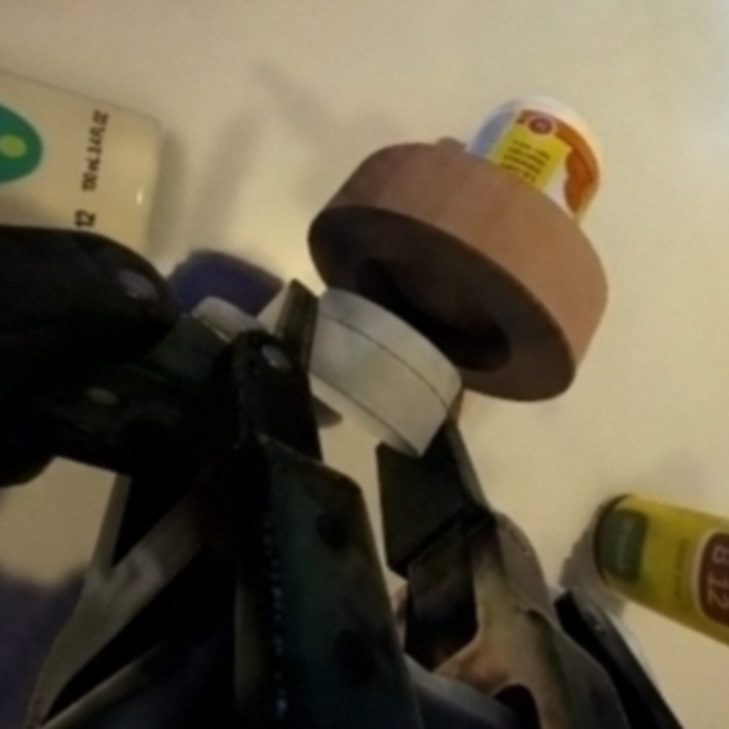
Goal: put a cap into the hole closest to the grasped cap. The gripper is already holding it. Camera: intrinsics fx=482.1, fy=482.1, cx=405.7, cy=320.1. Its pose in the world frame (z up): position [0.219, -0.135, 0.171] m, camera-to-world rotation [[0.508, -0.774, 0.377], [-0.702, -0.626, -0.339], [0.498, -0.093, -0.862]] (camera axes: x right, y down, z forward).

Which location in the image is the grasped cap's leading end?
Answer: (389, 342)

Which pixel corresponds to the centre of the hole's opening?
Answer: (429, 319)

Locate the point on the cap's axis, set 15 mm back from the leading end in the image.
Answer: (351, 397)

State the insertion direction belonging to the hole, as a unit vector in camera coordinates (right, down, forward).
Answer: [0.51, -0.77, 0.38]

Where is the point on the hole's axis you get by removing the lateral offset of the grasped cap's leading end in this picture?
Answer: (405, 357)

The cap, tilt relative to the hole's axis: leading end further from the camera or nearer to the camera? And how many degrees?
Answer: Nearer, 4°

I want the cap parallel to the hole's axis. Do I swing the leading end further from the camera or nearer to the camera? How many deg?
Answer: Further, 4°

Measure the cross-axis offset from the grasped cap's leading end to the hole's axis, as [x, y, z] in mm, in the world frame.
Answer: [0.0, -5.6, -0.9]

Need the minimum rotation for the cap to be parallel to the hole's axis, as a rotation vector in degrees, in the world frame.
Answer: [0, 4, 0]

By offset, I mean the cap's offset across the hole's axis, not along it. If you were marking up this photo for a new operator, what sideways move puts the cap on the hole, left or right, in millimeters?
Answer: Right, 4.9 mm

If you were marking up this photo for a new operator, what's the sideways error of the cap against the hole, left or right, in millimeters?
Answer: Left, 4.9 mm

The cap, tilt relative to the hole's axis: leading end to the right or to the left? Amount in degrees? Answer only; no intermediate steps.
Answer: Right, 2°

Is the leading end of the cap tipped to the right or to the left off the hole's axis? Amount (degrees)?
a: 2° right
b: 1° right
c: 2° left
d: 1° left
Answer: a

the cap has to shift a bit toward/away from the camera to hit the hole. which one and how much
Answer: away, 3.0 mm

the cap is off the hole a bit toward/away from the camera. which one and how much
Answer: toward, 3.0 mm

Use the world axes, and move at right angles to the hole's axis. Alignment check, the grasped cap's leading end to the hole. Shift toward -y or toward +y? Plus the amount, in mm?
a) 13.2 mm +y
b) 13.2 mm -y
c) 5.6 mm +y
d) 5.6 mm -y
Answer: d
